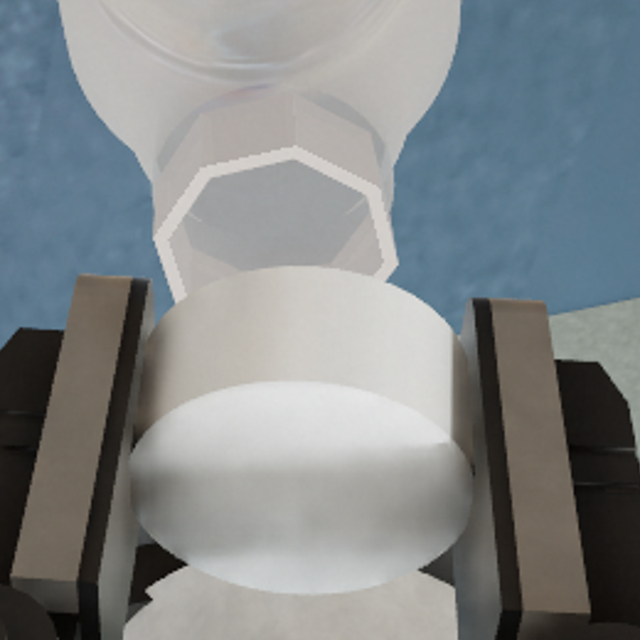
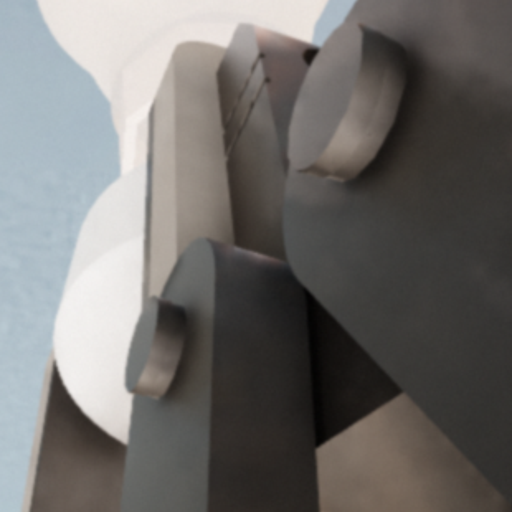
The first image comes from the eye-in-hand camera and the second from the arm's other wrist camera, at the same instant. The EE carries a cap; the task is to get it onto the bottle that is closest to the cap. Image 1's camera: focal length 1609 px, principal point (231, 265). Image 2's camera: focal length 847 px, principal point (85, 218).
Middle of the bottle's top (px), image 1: (276, 251)
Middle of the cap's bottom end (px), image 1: (304, 381)
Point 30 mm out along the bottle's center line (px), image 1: (289, 448)
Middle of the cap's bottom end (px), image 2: (218, 273)
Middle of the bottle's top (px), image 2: (220, 154)
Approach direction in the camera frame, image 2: [0.00, -0.66, 0.75]
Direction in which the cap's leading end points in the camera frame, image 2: [0.15, -0.56, 0.82]
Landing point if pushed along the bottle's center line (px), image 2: (200, 163)
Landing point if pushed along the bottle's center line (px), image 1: (294, 265)
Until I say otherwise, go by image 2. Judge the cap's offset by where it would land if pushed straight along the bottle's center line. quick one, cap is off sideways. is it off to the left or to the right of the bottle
to the left
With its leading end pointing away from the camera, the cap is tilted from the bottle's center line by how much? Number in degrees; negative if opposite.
+9
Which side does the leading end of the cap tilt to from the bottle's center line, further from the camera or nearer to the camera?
Further
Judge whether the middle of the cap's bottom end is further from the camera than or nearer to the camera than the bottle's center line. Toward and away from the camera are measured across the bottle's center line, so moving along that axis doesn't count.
Further
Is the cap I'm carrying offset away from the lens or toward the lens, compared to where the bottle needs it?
It's offset away from the lens.
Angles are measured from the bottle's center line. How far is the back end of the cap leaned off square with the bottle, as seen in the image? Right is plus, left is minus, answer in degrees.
-7°
